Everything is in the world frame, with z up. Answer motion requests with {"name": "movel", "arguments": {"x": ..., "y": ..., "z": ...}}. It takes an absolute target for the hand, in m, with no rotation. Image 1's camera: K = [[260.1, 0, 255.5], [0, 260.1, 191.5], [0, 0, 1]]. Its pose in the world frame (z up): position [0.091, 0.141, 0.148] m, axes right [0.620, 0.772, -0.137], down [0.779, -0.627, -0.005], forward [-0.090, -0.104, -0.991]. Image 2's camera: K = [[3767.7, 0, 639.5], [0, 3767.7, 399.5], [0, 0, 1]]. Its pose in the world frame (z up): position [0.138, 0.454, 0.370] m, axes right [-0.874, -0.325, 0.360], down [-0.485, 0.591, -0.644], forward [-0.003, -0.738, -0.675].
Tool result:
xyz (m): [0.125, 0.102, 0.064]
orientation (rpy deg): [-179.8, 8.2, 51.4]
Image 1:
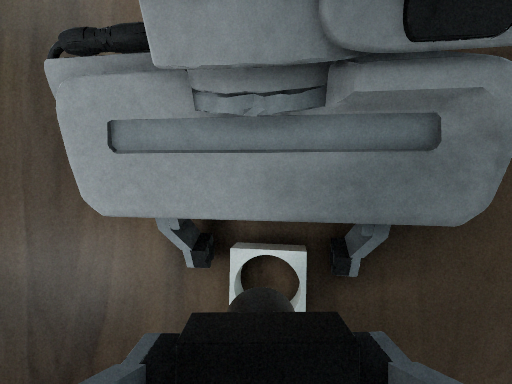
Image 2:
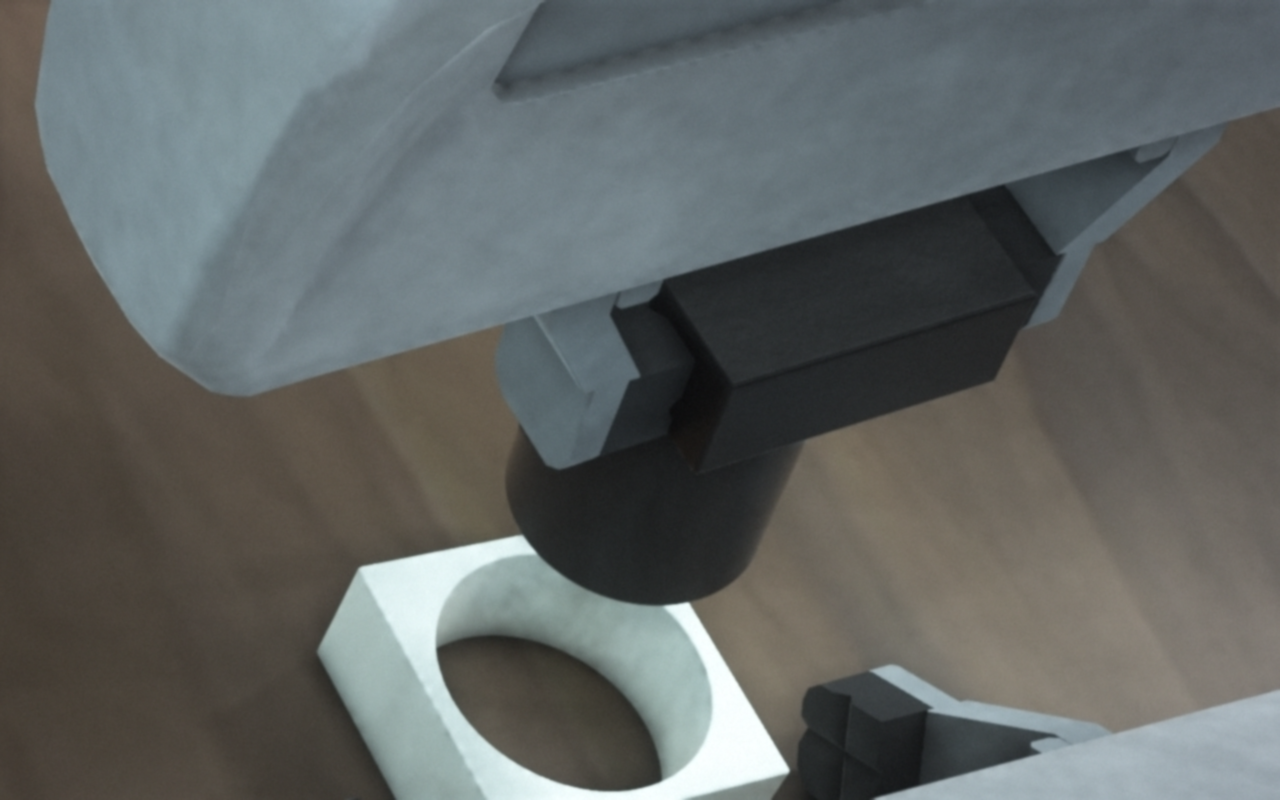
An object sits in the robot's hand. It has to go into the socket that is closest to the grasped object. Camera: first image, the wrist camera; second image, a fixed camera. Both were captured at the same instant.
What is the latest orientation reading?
[-179.8, 8.2, 51.4]
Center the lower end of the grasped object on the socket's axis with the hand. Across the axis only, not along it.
{"name": "movel", "arguments": {"x": 0.120, "y": 0.106, "z": 0.064}}
